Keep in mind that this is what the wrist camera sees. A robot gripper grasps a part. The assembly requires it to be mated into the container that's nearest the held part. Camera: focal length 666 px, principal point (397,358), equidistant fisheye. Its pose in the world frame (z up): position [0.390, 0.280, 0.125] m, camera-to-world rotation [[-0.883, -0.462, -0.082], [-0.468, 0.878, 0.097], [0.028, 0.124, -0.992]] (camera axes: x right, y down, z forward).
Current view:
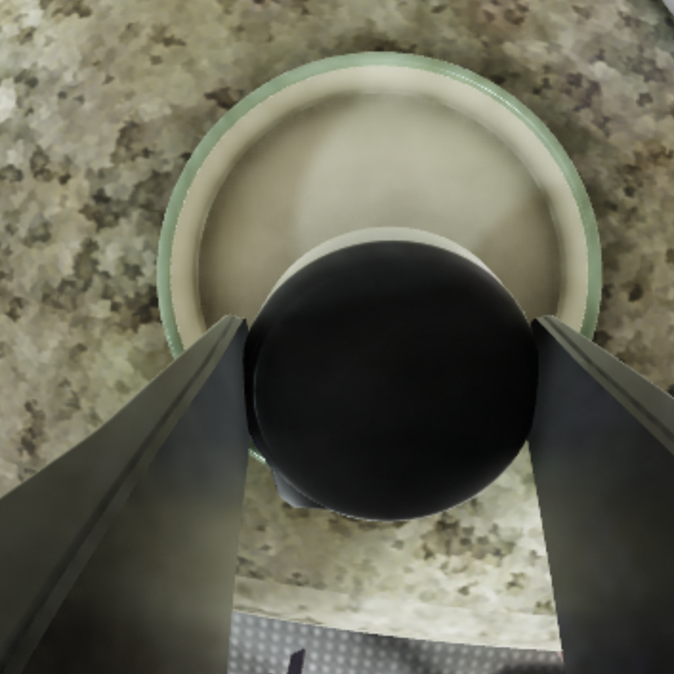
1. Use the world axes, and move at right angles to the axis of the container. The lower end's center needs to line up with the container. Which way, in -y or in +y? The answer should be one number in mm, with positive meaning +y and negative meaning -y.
-10.8

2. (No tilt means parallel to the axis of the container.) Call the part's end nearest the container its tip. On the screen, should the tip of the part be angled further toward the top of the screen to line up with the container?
No

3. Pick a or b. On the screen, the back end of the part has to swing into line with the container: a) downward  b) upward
b

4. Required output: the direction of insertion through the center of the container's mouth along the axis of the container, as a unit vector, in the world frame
[0.00, 0.00, -1.00]

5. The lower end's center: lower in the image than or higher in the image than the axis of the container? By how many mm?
Lower, 12.9 mm

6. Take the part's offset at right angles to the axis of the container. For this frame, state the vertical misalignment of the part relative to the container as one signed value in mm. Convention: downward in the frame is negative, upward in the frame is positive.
-12.9 mm

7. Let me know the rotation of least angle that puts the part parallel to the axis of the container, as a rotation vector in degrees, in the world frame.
[11, 7, 0]

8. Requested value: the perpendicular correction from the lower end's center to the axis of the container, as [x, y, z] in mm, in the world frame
[7.2, -10.8, 0.0]

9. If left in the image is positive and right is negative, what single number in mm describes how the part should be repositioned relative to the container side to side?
+1.3 mm

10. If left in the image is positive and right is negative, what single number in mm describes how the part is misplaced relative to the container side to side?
-1.3 mm
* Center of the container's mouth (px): (379,273)
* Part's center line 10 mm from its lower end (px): (390,386)
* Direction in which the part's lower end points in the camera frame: [-0.04, -0.35, 0.93]
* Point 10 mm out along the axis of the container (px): (379,273)
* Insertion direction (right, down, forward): [-0.03, -0.12, 0.99]
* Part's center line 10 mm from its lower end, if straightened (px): (389,369)
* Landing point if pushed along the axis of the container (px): (387,354)
